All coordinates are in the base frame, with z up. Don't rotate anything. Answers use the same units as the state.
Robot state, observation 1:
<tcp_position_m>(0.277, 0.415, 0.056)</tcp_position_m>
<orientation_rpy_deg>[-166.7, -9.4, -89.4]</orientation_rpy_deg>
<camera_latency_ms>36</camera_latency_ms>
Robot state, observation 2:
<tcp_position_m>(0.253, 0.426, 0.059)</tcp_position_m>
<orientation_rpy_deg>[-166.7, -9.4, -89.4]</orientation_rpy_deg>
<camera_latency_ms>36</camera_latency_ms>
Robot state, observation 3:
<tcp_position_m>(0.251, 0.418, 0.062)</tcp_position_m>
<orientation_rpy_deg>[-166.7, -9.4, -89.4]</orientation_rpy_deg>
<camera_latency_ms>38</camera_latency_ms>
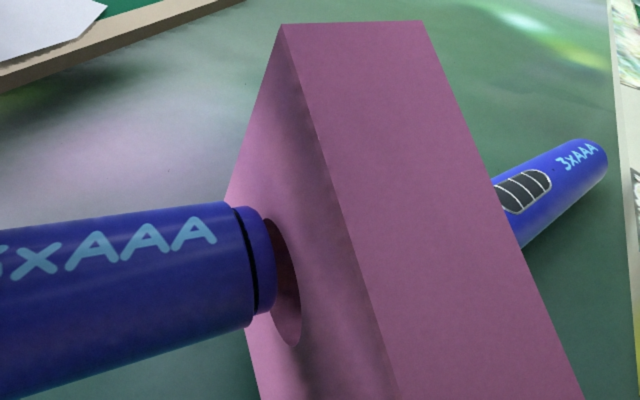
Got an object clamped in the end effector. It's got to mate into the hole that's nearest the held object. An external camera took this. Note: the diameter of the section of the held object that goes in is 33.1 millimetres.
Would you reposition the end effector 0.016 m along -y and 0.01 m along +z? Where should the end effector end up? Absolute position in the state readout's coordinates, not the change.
(0.251, 0.402, 0.072)

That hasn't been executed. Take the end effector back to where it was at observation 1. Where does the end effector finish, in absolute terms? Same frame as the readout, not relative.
(0.277, 0.415, 0.056)
